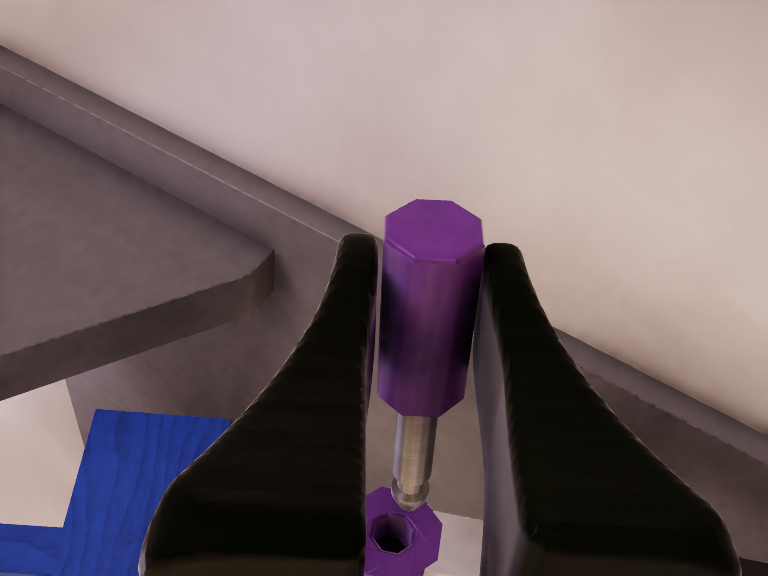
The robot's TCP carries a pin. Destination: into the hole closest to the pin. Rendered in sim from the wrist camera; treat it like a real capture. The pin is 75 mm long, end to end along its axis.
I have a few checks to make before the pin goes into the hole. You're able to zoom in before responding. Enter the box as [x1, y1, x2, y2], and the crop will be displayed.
[300, 366, 510, 576]
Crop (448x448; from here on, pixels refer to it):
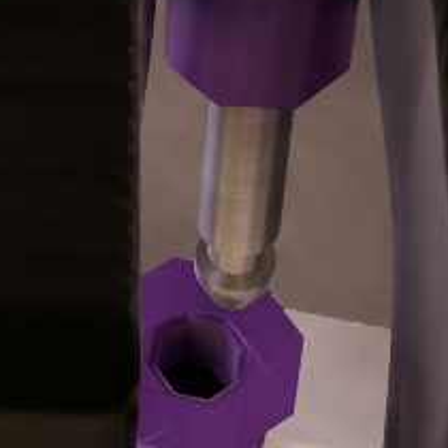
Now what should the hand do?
Swing the pin's back end 4° to the right and 5° nearer to the camera, pivoting on its leading end. Move the pin 2.0 mm to the left. Then push it straight in.
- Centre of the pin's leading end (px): [232, 293]
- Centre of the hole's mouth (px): [199, 356]
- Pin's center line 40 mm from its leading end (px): [257, 24]
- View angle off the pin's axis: 35°
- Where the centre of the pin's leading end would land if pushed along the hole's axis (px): [217, 359]
